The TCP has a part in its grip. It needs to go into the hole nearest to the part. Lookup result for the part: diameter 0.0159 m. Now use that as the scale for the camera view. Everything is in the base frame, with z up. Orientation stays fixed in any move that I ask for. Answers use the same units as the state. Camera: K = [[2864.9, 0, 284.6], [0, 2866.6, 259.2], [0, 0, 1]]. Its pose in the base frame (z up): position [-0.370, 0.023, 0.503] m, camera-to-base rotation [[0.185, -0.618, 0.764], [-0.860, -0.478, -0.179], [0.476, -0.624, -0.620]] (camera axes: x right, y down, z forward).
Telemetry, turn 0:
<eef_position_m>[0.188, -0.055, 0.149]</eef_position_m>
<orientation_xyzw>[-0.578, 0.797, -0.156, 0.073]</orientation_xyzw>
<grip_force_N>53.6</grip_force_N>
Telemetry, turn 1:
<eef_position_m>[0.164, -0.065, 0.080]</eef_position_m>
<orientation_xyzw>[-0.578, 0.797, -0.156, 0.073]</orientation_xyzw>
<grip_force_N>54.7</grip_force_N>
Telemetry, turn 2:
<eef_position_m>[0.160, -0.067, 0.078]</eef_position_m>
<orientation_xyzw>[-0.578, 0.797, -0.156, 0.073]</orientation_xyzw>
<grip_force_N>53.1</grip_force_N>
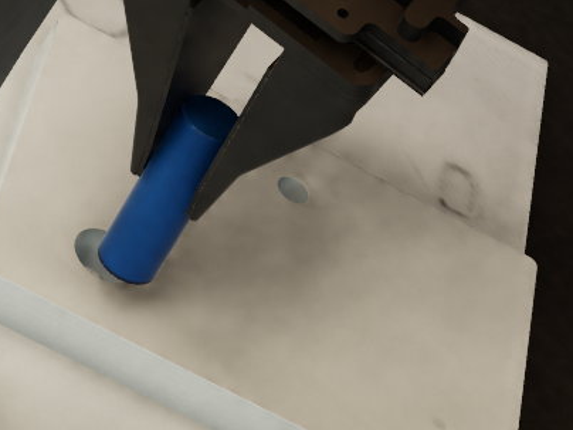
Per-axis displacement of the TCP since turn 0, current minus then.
[-0.028, -0.012, -0.071]

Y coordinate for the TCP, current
-0.067

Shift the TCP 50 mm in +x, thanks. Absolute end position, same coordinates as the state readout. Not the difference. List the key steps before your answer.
Now at [0.160, -0.067, 0.078]
Move by [0.050, 0.000, 0.000]
x: 0.160 + 0.050 = 0.210
y: -0.067 + 0.000 = -0.067
z: 0.078 + 0.000 = 0.078
Answer: [0.210, -0.067, 0.078]

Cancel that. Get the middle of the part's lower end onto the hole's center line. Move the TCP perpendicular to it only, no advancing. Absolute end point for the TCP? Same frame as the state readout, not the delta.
[0.169, -0.063, 0.078]

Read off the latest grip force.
53.1 N
